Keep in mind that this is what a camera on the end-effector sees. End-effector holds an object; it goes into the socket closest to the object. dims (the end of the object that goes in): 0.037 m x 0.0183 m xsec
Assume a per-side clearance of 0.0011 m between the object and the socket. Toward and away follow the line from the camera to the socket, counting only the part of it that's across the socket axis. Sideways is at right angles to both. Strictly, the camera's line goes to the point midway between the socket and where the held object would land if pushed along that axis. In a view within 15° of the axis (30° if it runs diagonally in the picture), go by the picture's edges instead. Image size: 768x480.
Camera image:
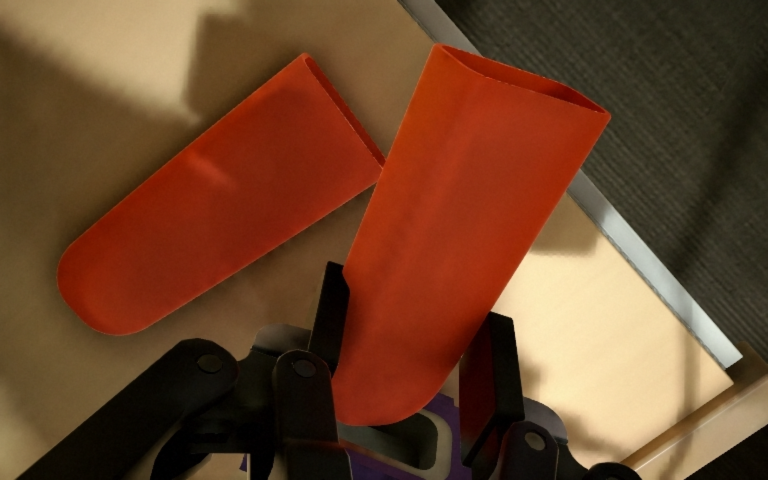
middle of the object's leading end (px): [357, 408]
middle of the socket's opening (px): [375, 422]
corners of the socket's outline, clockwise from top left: [319, 372], [439, 421], [434, 475], [303, 423]
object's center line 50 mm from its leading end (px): [429, 268]
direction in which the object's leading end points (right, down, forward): [-0.39, 0.82, 0.42]
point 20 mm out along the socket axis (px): [403, 376]
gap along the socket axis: 1.4 mm
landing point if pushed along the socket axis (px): [355, 411]
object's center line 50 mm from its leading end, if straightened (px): [431, 281]
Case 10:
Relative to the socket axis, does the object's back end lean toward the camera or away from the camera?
away
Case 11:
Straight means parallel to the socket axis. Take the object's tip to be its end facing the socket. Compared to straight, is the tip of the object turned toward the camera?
Yes
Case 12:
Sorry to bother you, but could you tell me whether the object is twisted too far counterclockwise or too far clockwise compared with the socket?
Counterclockwise
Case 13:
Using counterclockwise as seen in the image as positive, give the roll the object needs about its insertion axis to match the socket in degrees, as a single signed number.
-30
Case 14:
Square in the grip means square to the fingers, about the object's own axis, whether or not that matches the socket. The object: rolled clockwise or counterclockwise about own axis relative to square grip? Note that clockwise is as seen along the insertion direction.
counterclockwise
